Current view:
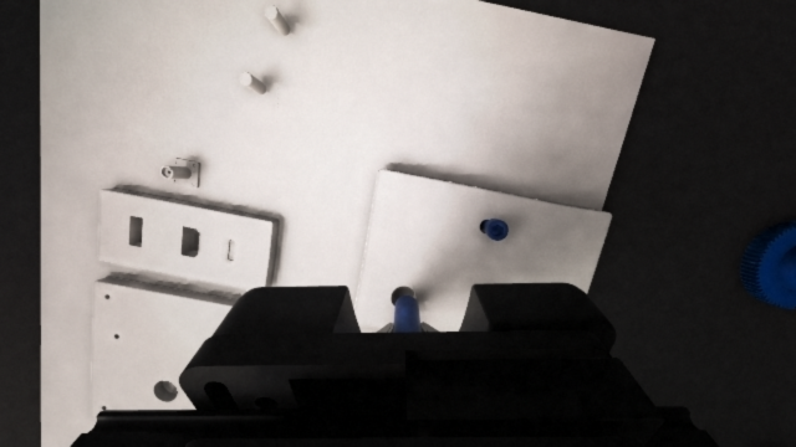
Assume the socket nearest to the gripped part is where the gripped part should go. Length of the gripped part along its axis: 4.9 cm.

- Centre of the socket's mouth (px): (403, 298)
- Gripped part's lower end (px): (406, 306)
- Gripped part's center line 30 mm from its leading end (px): (407, 331)
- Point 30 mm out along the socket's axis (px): (403, 320)
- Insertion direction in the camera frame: [0.01, -0.15, 0.99]
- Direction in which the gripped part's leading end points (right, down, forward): [0.02, -0.17, 0.99]
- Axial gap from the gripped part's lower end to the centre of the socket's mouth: 3.4 mm
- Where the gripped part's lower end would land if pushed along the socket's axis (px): (406, 303)

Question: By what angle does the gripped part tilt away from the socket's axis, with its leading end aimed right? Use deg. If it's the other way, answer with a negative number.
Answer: +1

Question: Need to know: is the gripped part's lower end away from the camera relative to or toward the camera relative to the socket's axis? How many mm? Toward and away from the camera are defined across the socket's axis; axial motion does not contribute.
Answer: Away, 4.1 mm

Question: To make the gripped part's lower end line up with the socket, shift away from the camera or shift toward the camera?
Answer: Toward
